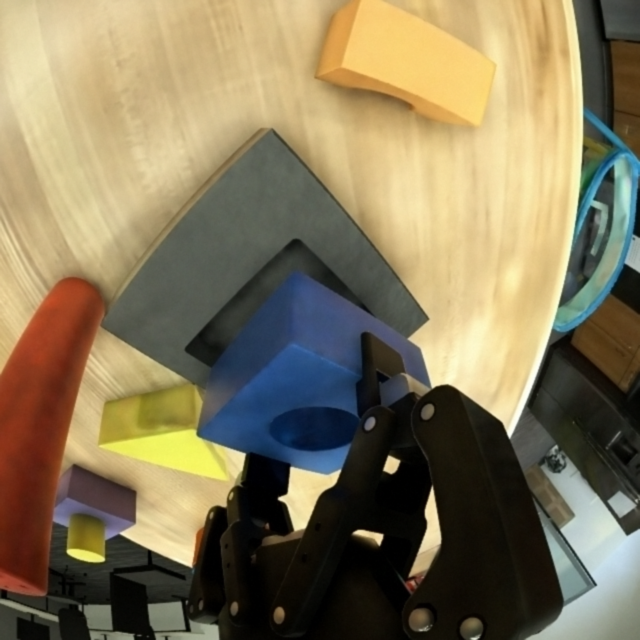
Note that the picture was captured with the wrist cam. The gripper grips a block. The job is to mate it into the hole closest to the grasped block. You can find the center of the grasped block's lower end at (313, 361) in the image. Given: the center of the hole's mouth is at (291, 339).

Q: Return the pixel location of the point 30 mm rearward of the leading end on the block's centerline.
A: (315, 415)
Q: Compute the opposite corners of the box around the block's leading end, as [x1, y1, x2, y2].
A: [208, 266, 424, 418]
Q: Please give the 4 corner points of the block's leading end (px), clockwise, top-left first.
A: (295, 266), (424, 349), (325, 418), (208, 369)
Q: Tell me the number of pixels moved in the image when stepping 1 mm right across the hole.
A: 1.9
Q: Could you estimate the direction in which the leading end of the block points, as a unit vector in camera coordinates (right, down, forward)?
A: [-0.03, -0.67, 0.74]
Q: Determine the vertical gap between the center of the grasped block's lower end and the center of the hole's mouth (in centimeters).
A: 2.0 cm
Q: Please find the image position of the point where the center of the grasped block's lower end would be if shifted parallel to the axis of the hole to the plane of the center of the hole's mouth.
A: (303, 337)
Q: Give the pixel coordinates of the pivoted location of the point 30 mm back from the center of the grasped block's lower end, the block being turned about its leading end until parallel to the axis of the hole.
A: (334, 407)
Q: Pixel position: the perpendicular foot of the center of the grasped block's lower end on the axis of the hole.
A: (300, 364)
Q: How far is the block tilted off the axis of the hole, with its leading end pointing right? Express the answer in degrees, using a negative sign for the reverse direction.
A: 16
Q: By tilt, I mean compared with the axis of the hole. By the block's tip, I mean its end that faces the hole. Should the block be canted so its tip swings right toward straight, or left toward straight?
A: Left
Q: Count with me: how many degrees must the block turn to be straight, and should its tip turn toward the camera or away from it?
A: 4 degrees, away from the camera.
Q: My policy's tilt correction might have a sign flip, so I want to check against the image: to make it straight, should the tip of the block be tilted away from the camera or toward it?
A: The tip should be tilted away from the camera.
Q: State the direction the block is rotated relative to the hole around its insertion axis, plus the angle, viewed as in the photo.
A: counterclockwise, 13°
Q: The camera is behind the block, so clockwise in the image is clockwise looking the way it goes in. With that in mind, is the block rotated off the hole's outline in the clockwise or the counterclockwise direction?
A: It's rotated off in the counterclockwise direction.
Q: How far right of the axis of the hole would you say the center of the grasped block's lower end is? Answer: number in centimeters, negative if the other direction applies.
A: 0.7
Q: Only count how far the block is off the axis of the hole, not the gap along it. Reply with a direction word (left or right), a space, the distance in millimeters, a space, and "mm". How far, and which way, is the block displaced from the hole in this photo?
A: right 7 mm
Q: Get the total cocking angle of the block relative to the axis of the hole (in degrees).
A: 17°
